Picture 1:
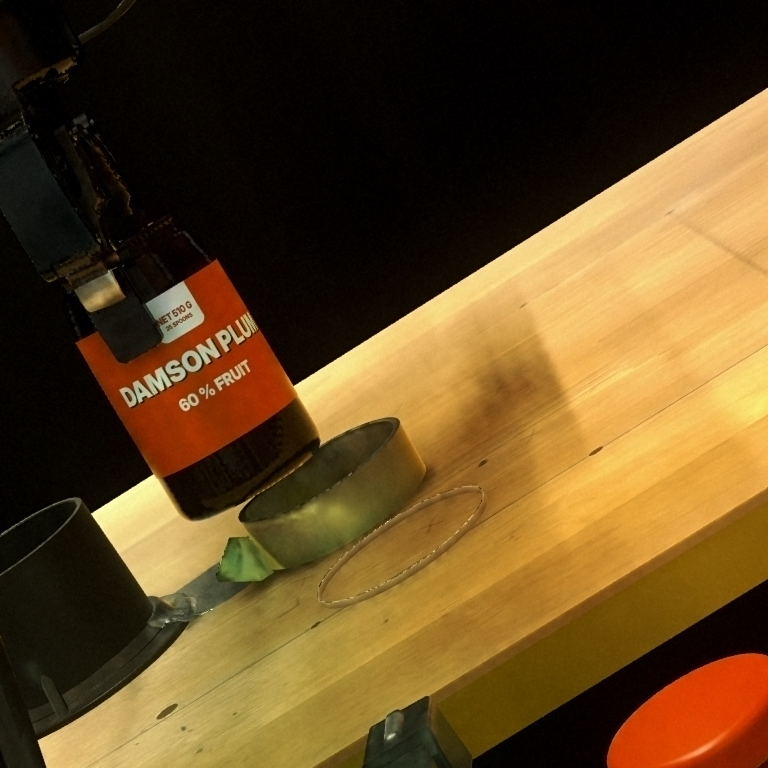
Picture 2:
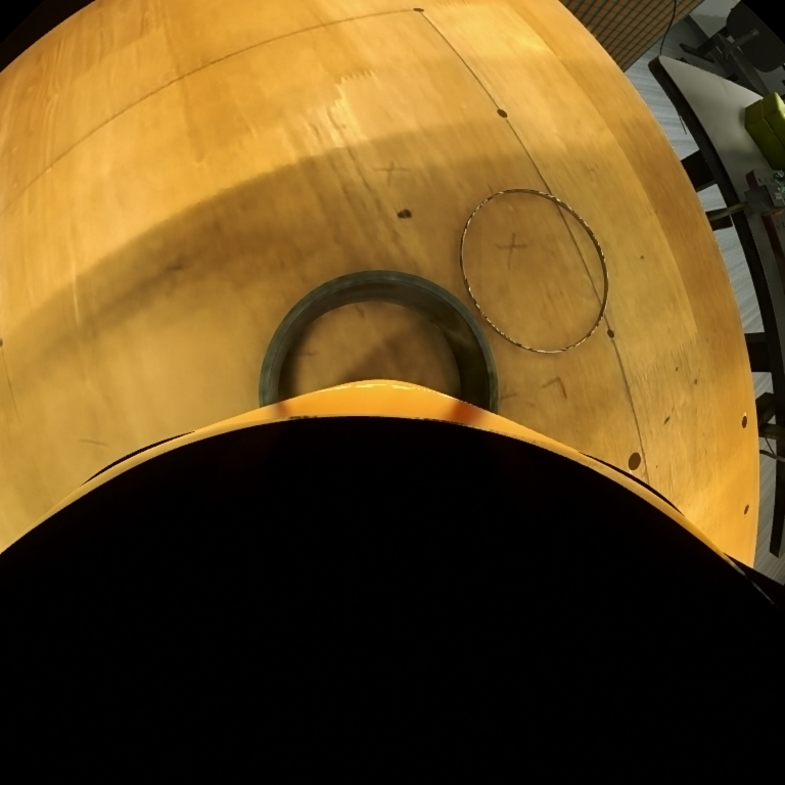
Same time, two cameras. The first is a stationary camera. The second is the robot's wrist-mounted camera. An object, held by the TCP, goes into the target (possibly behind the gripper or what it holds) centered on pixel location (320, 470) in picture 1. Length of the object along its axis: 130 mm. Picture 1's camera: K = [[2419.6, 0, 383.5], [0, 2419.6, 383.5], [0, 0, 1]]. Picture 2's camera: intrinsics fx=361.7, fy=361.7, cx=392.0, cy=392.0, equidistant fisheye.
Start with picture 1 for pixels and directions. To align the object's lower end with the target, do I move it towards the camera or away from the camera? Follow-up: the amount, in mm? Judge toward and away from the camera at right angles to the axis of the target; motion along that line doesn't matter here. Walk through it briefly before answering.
Leading end at (257,485), target at (320,470)
Gap along the axis ≈ 6.2 mm
Pushed straight in, it lands at (264,497)
Its miss has a component of 8.5 px away from the camera
Scale that way ≈ 0.5 px/mm
Offset = 8.5 / 0.5 = 17.0 mm
Final answer: towards, 17.0 mm

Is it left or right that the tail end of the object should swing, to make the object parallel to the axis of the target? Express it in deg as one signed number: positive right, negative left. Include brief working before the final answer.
Leading end at (257,485)
50 mm back along its center line: (198,388)
If it were straight, that would be at (194,392)
The difference has a component of 5.4 px right
At about 2.3 px/mm, that's 5.4 / 2.3 = 2.3 mm
Its tail end leans asin(2.3 / 50) = 3° that way, so its leading end points left
Final answer: -3

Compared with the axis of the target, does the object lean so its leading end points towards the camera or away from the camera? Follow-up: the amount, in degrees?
towards, 5°

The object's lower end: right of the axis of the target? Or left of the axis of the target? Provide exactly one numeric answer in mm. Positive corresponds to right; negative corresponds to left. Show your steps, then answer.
Leading end at (257,485), target at (320,470)
Gap along the axis ≈ 6.2 mm
Pushed straight in, it lands at (264,497)
Its miss has a component of 60.8 px left
Scale that way ≈ 2.3 px/mm
Offset = 60.8 / 2.3 = 26.4 mm
Final answer: -26.4

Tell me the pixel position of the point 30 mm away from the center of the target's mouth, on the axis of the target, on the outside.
(282,414)

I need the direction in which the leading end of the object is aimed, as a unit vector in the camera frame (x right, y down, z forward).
[0.50, 0.86, 0.11]

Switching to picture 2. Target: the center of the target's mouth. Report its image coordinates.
(382,391)

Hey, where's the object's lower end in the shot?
(380,491)

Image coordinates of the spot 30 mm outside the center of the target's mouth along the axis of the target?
(394,397)

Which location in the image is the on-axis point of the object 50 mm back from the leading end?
(377,572)

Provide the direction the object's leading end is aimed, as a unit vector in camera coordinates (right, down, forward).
[-0.02, -0.05, 1.00]

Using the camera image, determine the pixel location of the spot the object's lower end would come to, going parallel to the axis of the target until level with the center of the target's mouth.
(379,485)

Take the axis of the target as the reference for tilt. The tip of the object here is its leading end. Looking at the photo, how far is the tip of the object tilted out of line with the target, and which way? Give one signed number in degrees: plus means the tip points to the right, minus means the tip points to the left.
6°

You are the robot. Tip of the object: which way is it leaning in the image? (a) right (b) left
a
